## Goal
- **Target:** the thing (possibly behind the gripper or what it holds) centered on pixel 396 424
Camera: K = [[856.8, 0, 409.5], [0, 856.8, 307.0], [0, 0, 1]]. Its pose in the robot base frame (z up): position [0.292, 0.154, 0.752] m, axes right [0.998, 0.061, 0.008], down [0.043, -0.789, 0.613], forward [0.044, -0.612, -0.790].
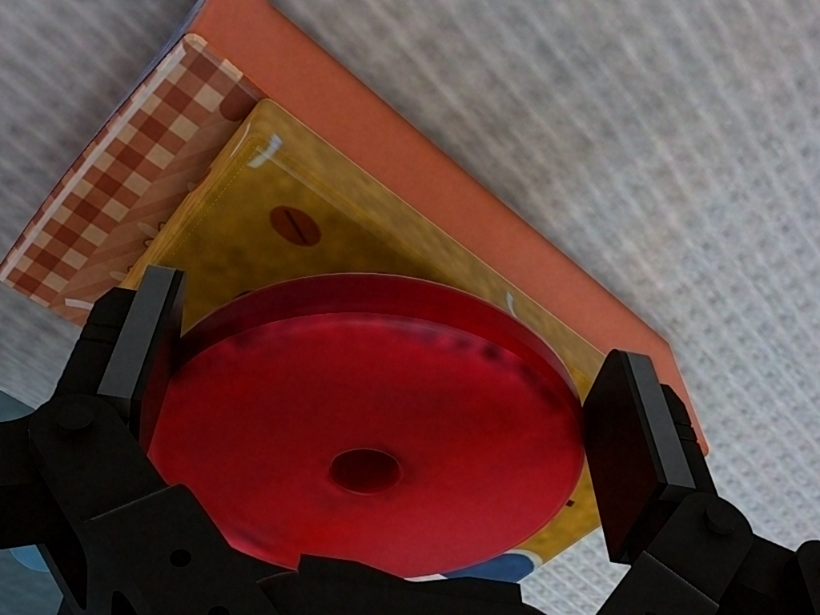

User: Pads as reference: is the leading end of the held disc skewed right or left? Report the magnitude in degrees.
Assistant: 0 degrees
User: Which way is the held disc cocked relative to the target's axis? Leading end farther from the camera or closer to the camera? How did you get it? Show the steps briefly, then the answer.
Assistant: If it were straight, the held disc would be seen about 46° from end-on
It's seen about 51° from end-on
Its tail end leans 51 - 46 = 5° farther from the camera, so its leading end points closer to the camera
=> Closer
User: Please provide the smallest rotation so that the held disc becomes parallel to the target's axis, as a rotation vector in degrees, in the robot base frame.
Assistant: [-5, 1, 0]
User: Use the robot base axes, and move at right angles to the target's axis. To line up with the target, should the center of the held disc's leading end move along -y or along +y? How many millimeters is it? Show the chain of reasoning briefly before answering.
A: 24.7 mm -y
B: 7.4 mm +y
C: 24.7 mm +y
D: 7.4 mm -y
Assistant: Move right ≈ 6.8 mm, along [1.00, 0.03, 0.00]
Move farther from the camera ≈ 24.9 mm, along [0.03, -1.00, 0.00]
y: 6.8 × 0.03 + 24.9 × -1.0 = -24.7 mm
=> A
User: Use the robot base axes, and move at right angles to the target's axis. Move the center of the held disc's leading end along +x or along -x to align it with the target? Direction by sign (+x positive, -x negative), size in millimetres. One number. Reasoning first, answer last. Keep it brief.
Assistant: Move right ≈ 6.8 mm, along [1.00, 0.03, 0.00]
Move farther from the camera ≈ 24.9 mm, along [0.03, -1.00, 0.00]
x: 6.8 × 1.0 + 24.9 × 0.03 = 7.5 mm
=> 7.5
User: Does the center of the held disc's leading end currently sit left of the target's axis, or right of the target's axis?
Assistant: Left
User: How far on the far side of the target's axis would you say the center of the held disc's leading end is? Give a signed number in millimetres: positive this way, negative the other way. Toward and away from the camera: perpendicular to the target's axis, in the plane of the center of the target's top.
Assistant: -24.9
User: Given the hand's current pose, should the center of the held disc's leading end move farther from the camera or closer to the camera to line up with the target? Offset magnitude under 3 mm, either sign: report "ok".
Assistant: Farther
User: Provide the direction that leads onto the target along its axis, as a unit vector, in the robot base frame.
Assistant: [0.00, 0.00, -1.00]
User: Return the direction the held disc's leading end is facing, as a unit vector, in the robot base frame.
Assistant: [0.02, 0.09, -1.00]
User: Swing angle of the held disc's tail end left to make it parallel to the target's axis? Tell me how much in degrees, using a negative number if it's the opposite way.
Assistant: -1
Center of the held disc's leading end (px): x=368, y=425
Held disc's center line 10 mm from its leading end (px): x=365, y=461
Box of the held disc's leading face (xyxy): [158, 268, 576, 537]
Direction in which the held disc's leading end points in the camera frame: [0.01, -0.68, 0.73]
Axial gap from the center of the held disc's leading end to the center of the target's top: 24.6 mm
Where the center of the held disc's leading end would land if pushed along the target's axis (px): x=371, y=353
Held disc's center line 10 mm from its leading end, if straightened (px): x=366, y=458
